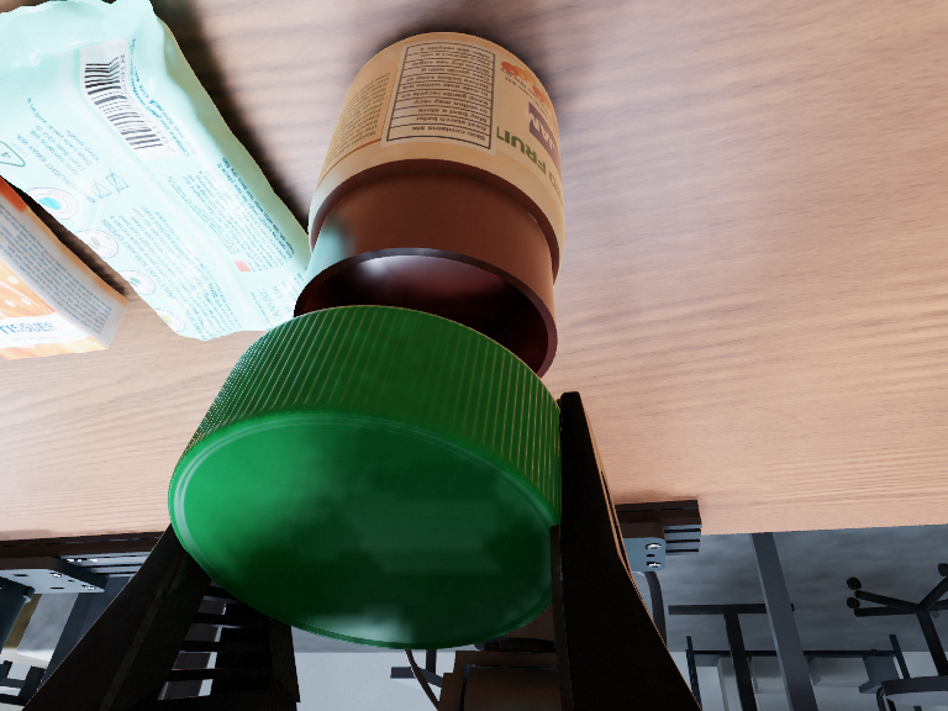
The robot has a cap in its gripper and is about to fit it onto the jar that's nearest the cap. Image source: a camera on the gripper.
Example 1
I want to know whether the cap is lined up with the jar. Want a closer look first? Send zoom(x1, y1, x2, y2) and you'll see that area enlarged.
zoom(180, 131, 760, 711)
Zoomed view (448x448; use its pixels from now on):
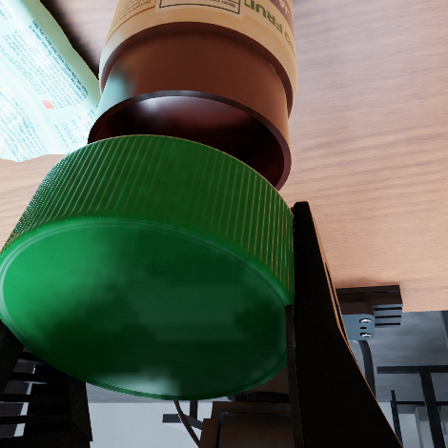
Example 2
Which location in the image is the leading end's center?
(166, 243)
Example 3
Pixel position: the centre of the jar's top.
(190, 165)
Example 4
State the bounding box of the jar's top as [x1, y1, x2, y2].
[87, 90, 289, 217]
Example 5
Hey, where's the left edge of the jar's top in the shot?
(86, 151)
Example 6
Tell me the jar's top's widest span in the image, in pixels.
204 px
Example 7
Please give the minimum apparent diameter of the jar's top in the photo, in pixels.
125 px
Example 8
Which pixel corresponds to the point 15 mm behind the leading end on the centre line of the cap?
(154, 292)
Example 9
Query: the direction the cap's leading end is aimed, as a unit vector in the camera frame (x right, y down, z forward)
[0.09, -0.62, 0.78]
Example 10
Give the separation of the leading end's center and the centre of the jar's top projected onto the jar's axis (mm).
25.8 mm
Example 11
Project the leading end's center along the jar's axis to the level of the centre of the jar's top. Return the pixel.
(177, 164)
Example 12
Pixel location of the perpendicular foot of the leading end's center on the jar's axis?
(180, 244)
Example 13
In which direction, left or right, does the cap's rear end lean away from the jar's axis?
left
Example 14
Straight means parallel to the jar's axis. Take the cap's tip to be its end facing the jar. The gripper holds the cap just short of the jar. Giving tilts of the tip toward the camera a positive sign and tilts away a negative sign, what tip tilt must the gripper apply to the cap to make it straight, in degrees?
+14°
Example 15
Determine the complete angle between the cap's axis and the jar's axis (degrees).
15°
